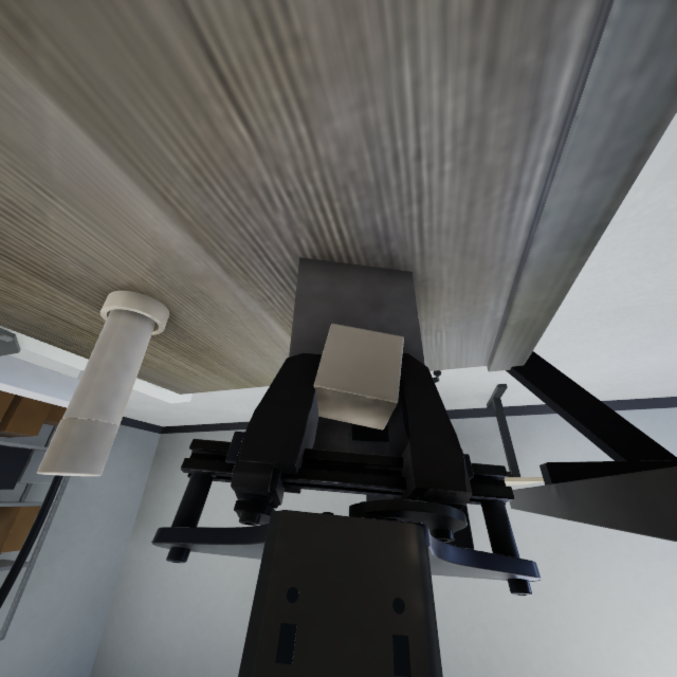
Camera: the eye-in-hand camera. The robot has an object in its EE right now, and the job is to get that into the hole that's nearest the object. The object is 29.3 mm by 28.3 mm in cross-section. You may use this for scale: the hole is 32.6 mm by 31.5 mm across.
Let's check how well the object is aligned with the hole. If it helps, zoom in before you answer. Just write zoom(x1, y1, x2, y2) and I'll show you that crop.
zoom(230, 250, 470, 490)
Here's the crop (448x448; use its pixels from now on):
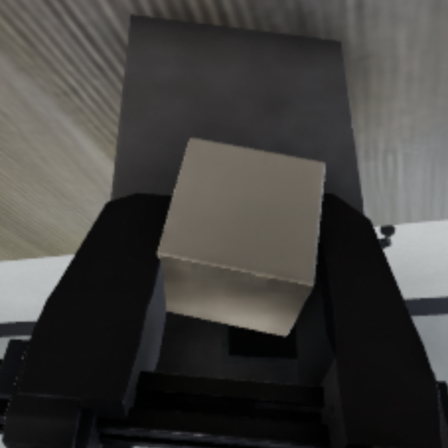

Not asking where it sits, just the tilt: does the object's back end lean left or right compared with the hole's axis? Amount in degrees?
Left, 7°

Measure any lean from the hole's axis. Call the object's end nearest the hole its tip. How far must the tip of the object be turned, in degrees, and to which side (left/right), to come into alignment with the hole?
7 degrees, left

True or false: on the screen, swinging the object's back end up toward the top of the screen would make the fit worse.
True

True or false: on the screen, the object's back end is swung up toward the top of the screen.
True

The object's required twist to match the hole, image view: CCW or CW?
CCW

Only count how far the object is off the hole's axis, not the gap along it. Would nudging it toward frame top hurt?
Yes

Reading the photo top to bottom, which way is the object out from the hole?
Toward the top

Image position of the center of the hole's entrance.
(290, 294)

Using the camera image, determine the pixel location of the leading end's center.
(234, 267)

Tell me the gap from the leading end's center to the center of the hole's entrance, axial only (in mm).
8.5 mm

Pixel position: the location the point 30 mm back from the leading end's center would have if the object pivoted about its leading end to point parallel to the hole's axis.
(266, 220)

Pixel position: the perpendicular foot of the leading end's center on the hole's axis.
(300, 285)

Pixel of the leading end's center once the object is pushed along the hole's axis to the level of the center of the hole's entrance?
(227, 277)
